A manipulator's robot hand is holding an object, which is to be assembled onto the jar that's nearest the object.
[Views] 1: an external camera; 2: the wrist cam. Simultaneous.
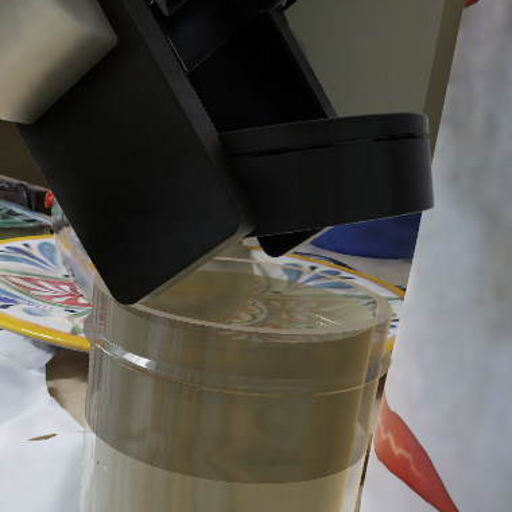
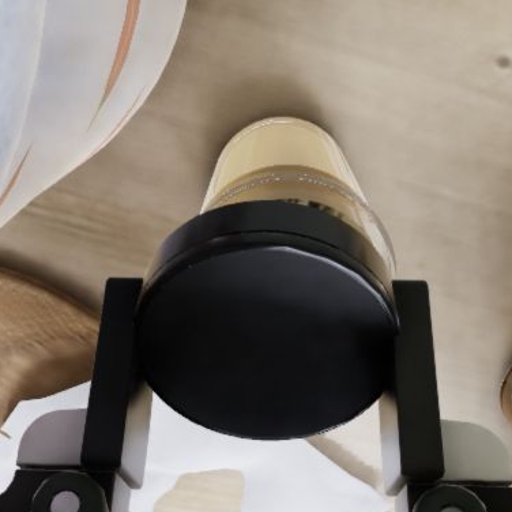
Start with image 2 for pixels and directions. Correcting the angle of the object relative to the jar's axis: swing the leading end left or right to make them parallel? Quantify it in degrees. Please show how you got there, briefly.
Leading end at [267, 310]
10 mm back along its center line: [265, 343]
If it were straight, that would be at [266, 332]
The difference has a component of 2.2 px left
At about 5.31 px/mm, that's 2.2 / 5.31 = 0.4 mm
Its tail end leans asin(0.4 / 10) = 2° that way, so its leading end points right
So: 2° left
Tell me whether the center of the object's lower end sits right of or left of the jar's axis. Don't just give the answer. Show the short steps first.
Leading end at [267, 310], jar at [287, 295]
Gap along the axis ≈ 8.6 mm
Pushed straight on, it lands at [267, 294]
Its miss has a component of 20.4 px left
Scale that way ≈ 4.72 px/mm
Offset = 20.4 / 4.72 = 4.3 mm
So: Left
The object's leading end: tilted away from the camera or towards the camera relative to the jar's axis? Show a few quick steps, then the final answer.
Leading end at [267, 310]
10 mm back along its center line: [265, 343]
If it were straight, that would be at [266, 332]
The difference has a component of 12.4 px away from the camera
At about 4.77 px/mm, that's 12.4 / 4.77 = 2.6 mm
Its tail end leans asin(2.6 / 10) = 15° that way, so its leading end points towards the camera
So: Towards
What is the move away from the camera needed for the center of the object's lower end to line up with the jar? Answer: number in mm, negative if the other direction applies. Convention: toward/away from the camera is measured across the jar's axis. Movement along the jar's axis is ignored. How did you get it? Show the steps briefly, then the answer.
Image 2: leading end at [267, 310], jar at [287, 295]
Image 1: leading end at [261, 229], jar at [241, 289]
Let g be the gap along the axis, d the offset away from image 2's camera, and s the offset to the right in image 2
s ≈ -4.3 mm
In image 2 it looks 2.8 mm out along the axis: 0.38 g + 0.92 d + 0.04 s = 2.8
In image 1 it looks 9.3 mm out along the axis: 0.97 g + 0.08 d - 0.22 s = 9.3
Solving: g = 8.6 mm, d = -0.3 mm
So: 0.3
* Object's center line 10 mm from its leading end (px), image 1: [254, 162]
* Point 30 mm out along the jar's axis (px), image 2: [291, 362]
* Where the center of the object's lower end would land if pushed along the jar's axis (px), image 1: [254, 284]
